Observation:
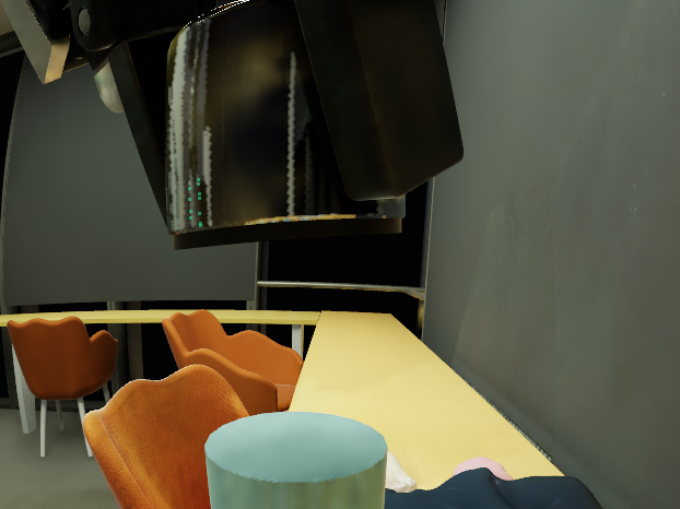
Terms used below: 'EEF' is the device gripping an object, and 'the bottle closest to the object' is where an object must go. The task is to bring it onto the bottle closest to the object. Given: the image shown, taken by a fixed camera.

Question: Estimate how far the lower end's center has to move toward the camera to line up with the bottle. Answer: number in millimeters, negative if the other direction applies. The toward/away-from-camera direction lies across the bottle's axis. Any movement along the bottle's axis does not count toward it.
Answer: -1

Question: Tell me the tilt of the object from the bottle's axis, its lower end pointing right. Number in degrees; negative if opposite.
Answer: 6

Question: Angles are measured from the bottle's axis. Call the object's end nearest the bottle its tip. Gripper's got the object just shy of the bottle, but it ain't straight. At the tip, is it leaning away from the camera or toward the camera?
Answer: Away

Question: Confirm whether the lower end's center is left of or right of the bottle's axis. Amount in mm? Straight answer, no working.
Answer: left, 2 mm

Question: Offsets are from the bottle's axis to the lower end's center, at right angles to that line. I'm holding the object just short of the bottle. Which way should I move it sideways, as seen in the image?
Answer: Right.

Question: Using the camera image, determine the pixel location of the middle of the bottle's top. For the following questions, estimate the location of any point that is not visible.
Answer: [296, 439]

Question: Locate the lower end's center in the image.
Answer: [287, 239]

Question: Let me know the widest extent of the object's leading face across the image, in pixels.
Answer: 228 px

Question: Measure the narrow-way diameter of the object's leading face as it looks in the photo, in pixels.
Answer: 10 px

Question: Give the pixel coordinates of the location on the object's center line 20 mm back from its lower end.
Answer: [284, 117]

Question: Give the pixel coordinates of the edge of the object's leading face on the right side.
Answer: [399, 234]

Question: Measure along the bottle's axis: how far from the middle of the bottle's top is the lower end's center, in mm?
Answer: 34 mm

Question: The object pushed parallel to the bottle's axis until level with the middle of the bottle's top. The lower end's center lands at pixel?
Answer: [283, 440]

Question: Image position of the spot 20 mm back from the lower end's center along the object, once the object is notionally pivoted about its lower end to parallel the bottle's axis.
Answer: [297, 119]
